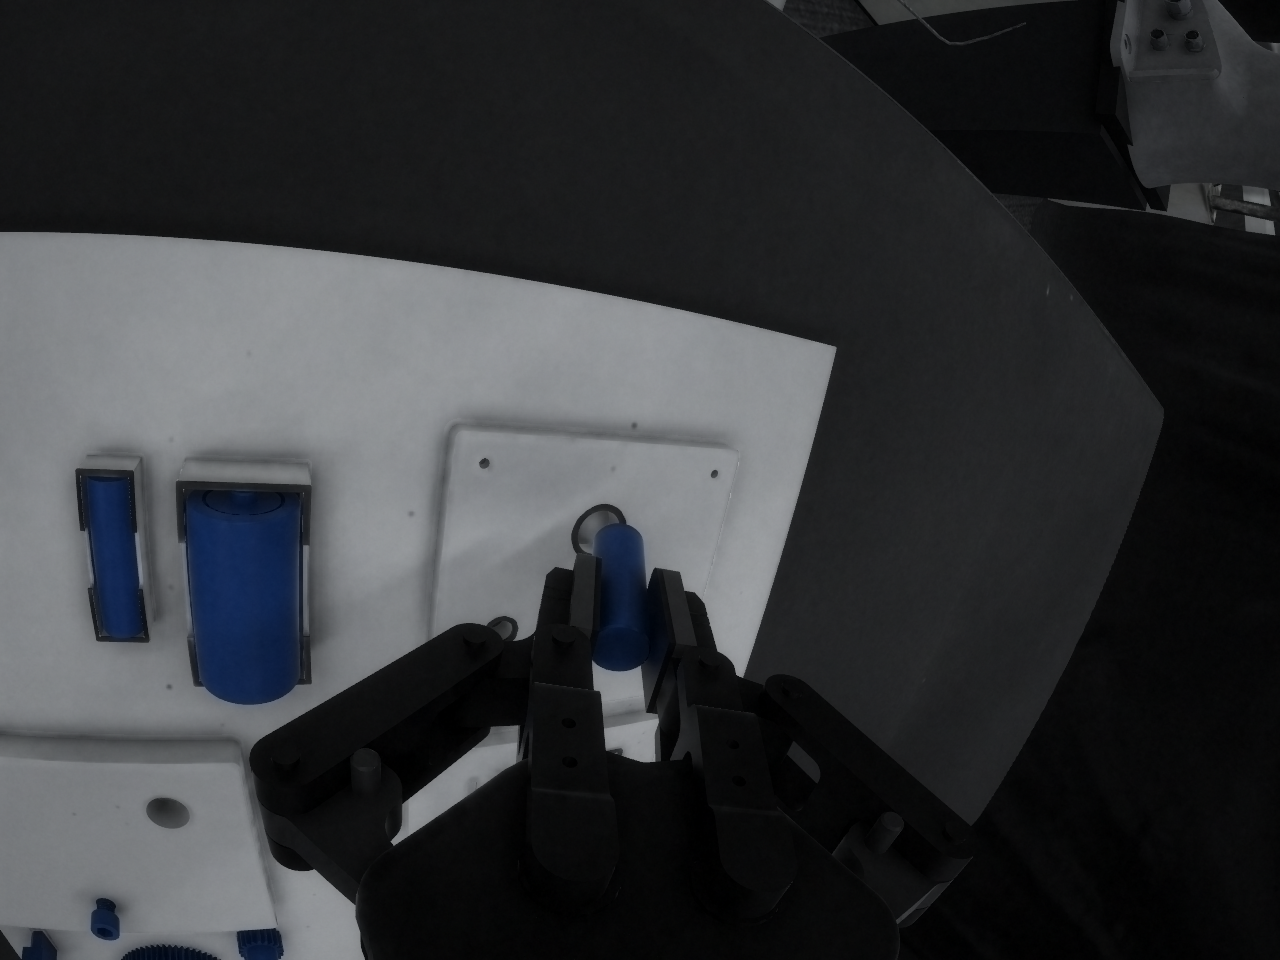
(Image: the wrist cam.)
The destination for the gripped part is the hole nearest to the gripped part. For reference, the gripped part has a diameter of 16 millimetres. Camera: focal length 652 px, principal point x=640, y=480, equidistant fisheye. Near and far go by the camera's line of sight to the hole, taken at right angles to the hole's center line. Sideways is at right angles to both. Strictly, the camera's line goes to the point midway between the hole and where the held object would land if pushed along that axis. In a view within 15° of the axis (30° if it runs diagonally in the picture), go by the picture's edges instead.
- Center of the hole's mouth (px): x=599, y=532
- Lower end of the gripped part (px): x=618, y=544
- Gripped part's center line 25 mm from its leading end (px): x=618, y=591
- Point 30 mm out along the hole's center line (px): x=641, y=570
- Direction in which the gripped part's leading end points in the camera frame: [-0.03, -0.45, 0.89]
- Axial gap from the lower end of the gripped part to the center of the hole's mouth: 23.3 mm
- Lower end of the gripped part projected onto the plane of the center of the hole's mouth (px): x=586, y=516
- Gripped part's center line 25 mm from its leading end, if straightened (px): x=659, y=579
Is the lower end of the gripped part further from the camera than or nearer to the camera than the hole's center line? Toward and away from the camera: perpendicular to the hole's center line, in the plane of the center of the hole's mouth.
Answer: Nearer
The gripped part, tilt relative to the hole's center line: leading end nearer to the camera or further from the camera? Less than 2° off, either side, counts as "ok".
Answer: Further
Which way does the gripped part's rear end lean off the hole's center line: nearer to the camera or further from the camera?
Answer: Nearer
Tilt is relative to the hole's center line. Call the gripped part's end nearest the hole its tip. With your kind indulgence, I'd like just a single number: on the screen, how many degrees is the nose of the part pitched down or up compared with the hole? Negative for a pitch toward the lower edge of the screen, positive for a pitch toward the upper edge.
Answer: +24°
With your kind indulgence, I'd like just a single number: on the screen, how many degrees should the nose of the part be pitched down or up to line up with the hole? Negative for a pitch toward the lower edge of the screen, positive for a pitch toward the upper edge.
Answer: -24°
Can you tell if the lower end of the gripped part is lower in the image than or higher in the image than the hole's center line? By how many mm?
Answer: 1.4 mm higher
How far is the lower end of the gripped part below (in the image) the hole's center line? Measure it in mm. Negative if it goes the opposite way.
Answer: -1.4
